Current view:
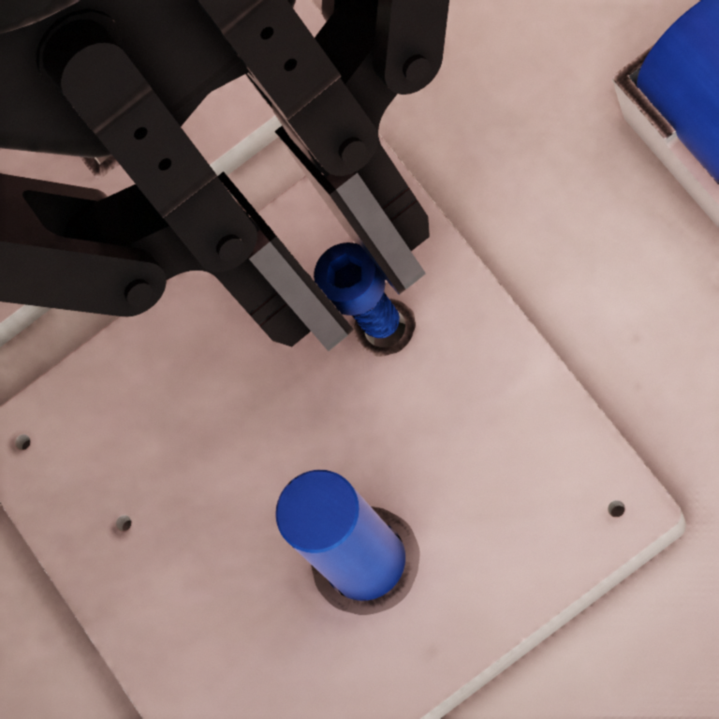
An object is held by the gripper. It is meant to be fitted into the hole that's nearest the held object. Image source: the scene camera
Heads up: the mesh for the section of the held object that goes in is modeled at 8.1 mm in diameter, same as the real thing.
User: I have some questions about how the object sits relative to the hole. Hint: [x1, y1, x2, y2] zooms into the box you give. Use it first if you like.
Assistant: [310, 230, 430, 350]
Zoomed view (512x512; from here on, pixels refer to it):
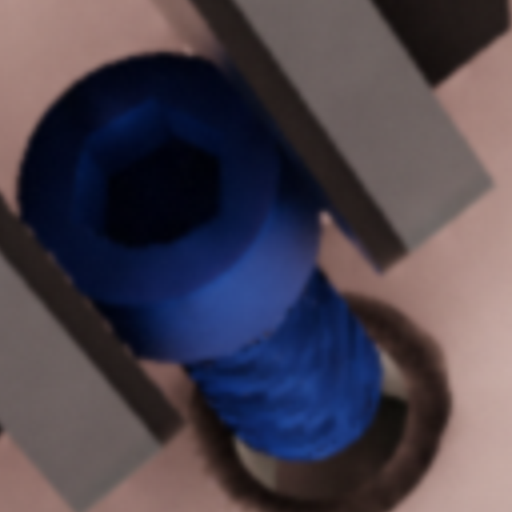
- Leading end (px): (301,385)
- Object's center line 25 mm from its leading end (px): (164,200)
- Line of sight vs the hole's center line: 23°
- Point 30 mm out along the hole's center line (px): (178,204)
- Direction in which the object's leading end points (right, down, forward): [0.26, 0.32, 0.91]
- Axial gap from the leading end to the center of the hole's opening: 3.5 mm
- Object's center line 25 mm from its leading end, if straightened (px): (183,210)
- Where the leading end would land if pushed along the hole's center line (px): (316,408)
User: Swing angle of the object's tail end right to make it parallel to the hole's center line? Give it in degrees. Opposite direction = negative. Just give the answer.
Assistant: +2
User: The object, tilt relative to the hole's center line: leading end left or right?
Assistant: Right
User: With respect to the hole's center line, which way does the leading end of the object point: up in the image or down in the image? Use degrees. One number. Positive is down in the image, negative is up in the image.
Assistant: +1
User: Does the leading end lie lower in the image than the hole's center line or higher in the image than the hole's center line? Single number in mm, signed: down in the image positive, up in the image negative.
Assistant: -0.3
